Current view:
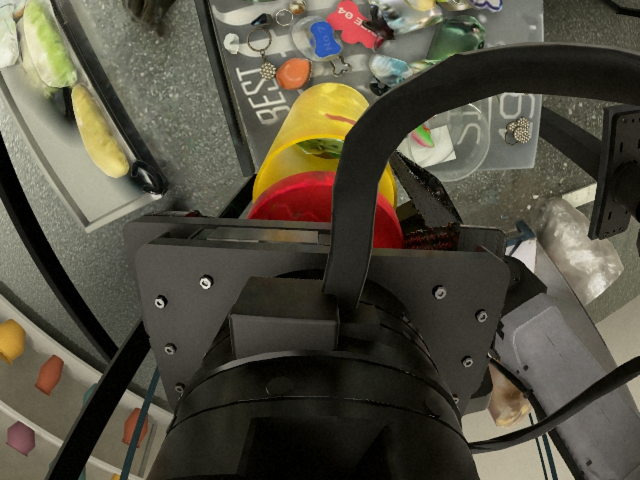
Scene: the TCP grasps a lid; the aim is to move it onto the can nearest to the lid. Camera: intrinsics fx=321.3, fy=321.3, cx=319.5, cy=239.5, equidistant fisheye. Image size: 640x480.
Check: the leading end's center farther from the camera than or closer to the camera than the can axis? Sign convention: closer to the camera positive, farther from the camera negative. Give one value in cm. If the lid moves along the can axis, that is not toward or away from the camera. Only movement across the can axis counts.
-1.61
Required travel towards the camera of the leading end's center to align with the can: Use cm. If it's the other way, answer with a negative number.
+1.61
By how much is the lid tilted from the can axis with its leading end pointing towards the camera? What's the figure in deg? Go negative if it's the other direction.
0
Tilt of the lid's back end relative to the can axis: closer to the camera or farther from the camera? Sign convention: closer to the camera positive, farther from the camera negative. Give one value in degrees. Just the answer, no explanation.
0
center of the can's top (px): [324, 204]
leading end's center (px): [322, 242]
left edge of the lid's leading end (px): [244, 238]
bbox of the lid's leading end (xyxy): [244, 170, 400, 296]
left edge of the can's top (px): [252, 200]
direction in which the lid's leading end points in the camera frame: [0.03, -0.60, 0.80]
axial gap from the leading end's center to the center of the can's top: 1.48 cm
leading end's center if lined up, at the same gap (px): [324, 218]
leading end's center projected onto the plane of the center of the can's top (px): [322, 227]
